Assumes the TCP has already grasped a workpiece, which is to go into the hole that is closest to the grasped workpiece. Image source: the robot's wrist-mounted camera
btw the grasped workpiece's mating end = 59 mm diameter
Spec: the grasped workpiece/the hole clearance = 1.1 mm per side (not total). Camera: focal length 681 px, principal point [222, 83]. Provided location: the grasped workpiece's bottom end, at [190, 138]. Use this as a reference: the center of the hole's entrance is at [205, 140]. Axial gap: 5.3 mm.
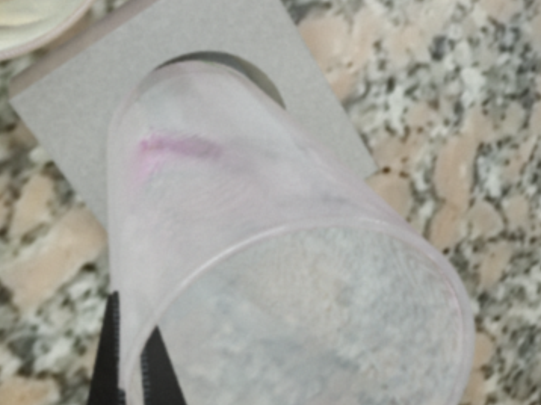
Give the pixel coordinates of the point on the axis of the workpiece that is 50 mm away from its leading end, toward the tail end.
[225, 212]
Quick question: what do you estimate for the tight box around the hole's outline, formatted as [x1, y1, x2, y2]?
[116, 51, 289, 226]
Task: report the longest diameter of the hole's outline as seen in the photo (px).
180 px
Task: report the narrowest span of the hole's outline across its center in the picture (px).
168 px
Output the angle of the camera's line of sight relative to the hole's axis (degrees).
21°
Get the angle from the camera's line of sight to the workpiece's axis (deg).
25°
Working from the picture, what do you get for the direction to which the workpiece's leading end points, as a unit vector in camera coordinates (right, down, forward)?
[-0.23, -0.31, 0.92]
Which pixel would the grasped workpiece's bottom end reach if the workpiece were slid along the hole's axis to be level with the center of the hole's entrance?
[186, 134]
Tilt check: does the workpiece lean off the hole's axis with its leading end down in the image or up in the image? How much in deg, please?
up, 9°
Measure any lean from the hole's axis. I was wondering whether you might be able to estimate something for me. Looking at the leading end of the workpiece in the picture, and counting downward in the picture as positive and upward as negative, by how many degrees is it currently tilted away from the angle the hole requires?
-9°
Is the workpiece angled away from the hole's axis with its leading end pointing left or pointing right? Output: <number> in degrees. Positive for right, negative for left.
3
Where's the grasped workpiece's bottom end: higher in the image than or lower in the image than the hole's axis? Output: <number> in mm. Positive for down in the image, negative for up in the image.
-2.5
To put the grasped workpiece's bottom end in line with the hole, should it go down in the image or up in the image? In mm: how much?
down, 2.5 mm
